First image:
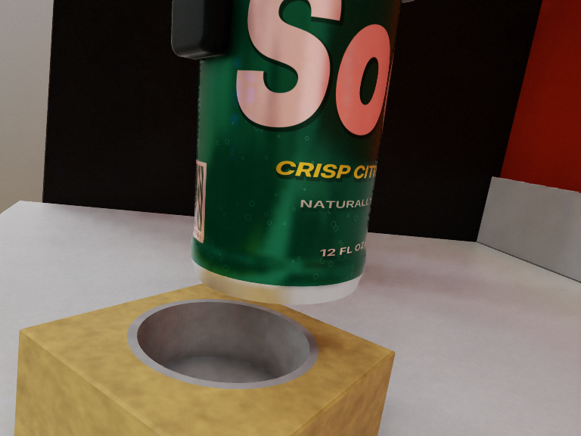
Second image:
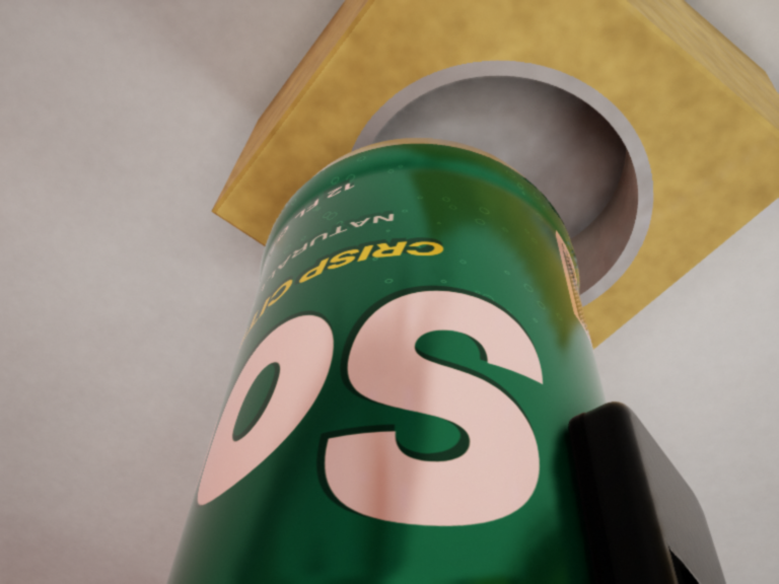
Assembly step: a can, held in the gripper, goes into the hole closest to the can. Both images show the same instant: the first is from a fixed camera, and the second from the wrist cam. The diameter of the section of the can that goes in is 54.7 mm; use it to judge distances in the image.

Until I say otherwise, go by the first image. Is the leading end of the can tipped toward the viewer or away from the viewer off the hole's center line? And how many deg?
0°

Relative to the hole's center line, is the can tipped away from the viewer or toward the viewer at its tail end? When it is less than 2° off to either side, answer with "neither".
neither

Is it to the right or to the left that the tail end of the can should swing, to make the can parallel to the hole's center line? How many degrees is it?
Right, 4°

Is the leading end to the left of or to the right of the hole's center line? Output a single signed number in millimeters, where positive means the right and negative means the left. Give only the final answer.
13.3

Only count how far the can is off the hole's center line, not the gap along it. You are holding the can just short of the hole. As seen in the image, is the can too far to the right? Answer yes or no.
Yes

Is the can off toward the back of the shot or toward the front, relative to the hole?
Toward the front

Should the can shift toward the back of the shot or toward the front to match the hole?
Toward the back

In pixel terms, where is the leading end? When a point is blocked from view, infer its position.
(276, 274)

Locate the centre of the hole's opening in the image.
(226, 335)

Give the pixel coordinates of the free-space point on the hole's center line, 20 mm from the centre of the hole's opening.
(234, 277)

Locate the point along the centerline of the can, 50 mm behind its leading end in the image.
(290, 114)

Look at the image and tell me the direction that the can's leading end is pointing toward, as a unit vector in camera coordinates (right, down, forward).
[-0.09, 0.98, 0.19]

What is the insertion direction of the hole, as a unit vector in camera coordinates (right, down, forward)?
[-0.15, 0.97, 0.18]

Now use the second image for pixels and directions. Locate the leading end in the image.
(418, 265)

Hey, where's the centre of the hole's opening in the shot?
(494, 207)

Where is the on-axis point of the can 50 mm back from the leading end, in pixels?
(413, 470)

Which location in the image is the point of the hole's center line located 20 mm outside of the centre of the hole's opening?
(493, 263)

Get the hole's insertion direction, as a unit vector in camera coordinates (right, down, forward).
[0.11, -0.58, 0.81]

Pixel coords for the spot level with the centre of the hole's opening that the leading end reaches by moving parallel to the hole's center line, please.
(428, 200)

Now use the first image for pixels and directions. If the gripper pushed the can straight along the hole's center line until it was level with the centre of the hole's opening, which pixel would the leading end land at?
(266, 341)

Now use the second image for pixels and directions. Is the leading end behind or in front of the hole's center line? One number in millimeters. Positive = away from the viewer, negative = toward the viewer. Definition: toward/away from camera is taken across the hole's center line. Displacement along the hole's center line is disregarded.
-0.4
